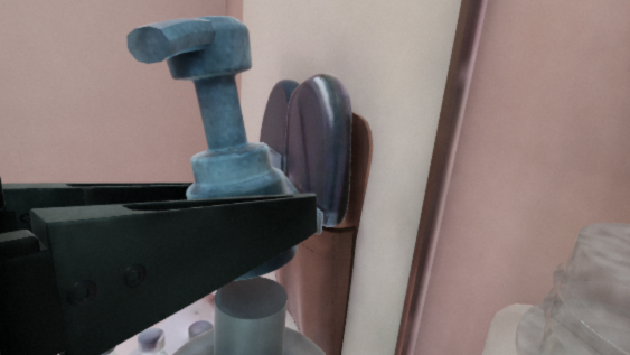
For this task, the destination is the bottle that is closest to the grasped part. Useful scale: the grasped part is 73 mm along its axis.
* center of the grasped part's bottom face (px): [251, 258]
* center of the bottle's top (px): [251, 296]
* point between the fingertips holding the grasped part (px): [270, 203]
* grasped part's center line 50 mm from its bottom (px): [219, 101]
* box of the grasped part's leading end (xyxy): [204, 240, 297, 281]
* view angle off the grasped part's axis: 68°
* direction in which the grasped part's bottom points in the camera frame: [0.14, 0.96, 0.25]
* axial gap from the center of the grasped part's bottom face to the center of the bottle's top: 13.7 mm
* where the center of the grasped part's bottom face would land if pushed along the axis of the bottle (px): [250, 295]
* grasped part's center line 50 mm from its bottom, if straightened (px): [257, 102]

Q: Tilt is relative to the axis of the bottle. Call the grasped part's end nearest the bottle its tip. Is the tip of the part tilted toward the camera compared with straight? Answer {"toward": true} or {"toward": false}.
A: {"toward": true}

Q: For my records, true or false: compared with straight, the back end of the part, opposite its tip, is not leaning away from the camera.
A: False

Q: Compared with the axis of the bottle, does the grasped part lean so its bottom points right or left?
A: right

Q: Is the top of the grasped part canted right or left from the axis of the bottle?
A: left

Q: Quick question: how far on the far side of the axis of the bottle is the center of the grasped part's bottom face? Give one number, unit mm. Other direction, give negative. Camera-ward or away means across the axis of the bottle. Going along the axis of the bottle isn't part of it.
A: 0.5
